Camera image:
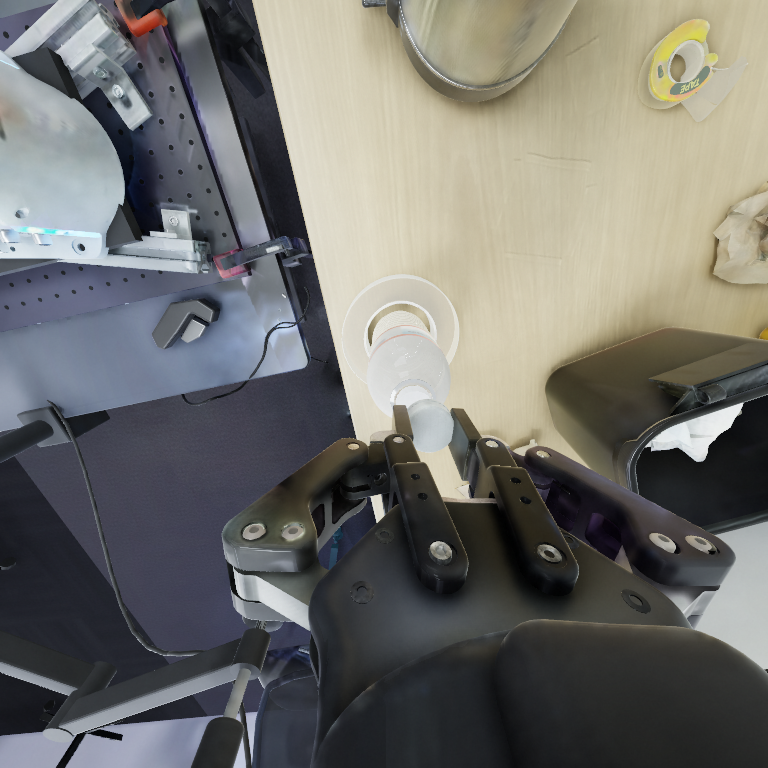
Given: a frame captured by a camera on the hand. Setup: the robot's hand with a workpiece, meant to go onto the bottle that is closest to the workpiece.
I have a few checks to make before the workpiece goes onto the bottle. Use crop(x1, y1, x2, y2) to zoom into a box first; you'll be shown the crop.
crop(370, 350, 470, 450)
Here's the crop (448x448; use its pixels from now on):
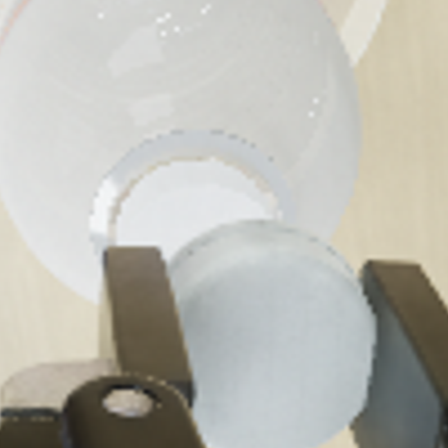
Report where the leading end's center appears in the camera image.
[254, 323]
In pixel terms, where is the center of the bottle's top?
[200, 261]
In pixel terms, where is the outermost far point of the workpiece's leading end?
[278, 421]
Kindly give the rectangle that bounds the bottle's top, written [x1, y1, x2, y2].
[118, 185, 282, 333]
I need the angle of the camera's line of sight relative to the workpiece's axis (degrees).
24
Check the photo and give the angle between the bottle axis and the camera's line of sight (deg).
27
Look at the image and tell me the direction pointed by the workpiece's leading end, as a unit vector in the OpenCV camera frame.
[-0.01, -0.27, 0.96]
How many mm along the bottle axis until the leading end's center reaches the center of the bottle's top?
12.9 mm
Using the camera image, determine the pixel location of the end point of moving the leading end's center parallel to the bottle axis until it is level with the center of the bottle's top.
[242, 277]
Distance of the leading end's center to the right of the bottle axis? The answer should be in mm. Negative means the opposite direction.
5.0
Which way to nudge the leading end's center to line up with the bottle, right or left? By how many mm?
5.0 mm left
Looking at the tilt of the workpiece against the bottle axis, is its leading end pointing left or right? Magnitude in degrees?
2° left
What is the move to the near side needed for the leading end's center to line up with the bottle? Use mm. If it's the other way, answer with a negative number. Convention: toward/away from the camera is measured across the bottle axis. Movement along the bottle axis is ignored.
3.7
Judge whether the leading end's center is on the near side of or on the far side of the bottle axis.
far side
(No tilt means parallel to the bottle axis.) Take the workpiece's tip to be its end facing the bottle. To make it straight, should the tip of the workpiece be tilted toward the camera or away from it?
The tip should be tilted 6° toward the camera.
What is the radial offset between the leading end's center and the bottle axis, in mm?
6.2
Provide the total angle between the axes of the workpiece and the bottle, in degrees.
6
